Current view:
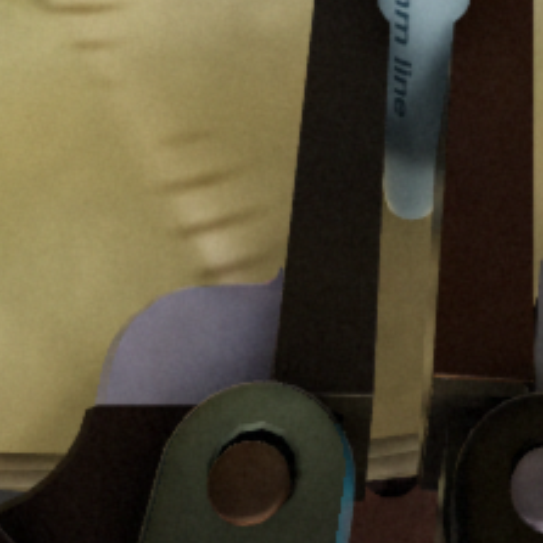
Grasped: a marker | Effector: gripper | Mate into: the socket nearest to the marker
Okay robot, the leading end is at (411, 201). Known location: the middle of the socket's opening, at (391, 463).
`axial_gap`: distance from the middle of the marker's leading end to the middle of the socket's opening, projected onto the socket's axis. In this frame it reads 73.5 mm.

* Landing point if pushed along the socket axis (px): (389, 447)
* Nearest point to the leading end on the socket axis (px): (414, 220)
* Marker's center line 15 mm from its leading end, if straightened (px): (418, 121)
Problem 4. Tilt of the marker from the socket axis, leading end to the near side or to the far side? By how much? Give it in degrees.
2° to the near side
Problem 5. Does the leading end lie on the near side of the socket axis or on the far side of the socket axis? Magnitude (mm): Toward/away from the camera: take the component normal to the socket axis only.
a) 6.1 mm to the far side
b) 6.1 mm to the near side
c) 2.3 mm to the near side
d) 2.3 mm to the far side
d
